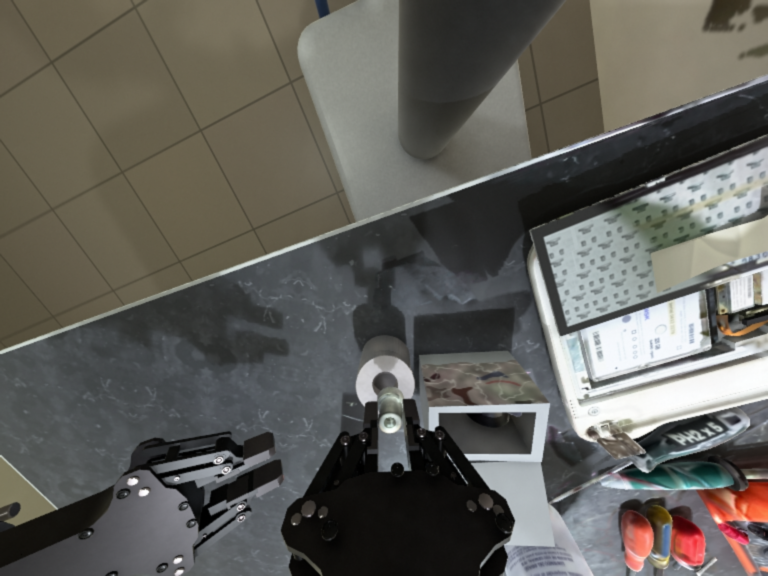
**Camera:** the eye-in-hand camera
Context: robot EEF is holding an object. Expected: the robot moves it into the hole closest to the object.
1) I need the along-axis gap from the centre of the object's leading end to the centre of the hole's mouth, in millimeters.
20.5 mm

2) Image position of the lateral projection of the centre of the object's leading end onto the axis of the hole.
(386, 395)

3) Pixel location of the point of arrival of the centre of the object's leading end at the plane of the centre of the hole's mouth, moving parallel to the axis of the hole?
(388, 388)

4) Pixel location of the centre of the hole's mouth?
(385, 385)

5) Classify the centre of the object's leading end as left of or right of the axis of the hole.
Right

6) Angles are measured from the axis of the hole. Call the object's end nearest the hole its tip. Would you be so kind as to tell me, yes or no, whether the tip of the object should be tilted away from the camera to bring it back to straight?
Yes

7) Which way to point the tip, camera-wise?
Away from the camera.

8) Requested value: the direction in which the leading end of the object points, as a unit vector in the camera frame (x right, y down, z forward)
[-0.04, -0.21, 0.98]

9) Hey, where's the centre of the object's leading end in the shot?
(390, 398)

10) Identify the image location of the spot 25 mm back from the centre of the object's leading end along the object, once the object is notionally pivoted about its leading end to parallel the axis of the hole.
(393, 415)

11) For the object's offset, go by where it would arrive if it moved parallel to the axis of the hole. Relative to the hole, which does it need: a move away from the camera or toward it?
toward
